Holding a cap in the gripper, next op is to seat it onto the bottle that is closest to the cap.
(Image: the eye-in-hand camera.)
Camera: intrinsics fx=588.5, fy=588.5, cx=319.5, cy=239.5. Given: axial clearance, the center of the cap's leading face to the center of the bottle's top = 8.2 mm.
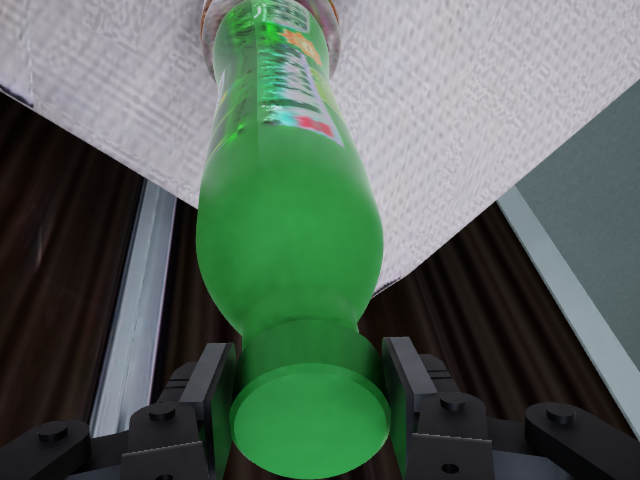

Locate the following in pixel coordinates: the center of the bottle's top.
(303, 359)
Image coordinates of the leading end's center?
(309, 378)
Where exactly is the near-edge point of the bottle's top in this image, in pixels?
(298, 318)
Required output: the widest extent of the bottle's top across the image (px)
117
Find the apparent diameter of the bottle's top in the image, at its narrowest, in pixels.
77
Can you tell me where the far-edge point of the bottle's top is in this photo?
(307, 395)
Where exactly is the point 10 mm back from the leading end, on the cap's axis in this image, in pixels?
(310, 406)
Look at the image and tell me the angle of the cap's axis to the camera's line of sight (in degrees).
44
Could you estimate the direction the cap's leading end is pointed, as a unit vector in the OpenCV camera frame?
[-0.03, -0.51, 0.86]
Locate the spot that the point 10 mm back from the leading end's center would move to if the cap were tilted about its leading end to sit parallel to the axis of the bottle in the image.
(313, 409)
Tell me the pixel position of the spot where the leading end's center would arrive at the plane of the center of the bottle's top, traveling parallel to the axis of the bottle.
(306, 355)
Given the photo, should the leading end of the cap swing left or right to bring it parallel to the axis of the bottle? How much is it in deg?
4° left
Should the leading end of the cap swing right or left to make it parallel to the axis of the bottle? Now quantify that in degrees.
4° left
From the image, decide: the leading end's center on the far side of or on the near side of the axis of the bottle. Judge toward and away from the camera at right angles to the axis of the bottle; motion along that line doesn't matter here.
Near side
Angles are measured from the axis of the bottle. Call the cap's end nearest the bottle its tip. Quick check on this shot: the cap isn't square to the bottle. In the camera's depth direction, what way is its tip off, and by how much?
Away from the camera, 8°
